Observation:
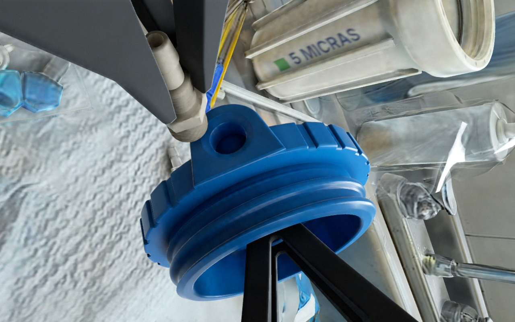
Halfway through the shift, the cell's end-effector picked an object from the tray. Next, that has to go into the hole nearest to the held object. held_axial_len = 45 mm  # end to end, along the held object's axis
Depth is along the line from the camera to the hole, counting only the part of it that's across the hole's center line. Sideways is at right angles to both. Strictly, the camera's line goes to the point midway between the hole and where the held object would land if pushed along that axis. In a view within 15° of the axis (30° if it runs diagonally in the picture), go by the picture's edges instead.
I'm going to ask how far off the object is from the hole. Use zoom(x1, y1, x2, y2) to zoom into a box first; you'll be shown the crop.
zoom(50, 0, 270, 220)
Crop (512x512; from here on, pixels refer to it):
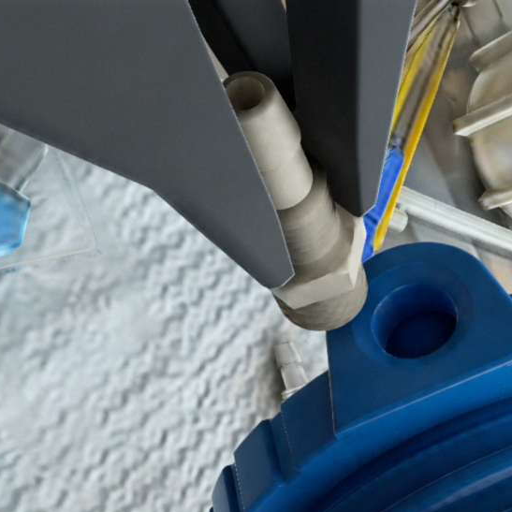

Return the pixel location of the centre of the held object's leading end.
[322, 291]

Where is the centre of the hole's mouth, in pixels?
[411, 313]

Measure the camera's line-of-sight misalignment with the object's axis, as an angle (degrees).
28 degrees

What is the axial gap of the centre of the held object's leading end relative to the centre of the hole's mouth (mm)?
8.1 mm

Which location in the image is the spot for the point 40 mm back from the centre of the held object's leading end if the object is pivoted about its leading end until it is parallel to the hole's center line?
[198, 84]

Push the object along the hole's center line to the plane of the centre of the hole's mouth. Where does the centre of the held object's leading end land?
[340, 320]

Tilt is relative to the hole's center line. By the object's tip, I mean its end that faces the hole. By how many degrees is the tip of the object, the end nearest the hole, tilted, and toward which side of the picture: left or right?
5° to the left

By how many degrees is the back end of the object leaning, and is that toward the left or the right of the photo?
5°, toward the right.

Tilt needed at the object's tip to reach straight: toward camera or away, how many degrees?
Toward, 12°

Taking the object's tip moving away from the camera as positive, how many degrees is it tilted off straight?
12°

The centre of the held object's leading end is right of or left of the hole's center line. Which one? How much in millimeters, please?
left, 10.2 mm

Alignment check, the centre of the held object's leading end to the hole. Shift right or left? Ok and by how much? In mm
right, 10.2 mm
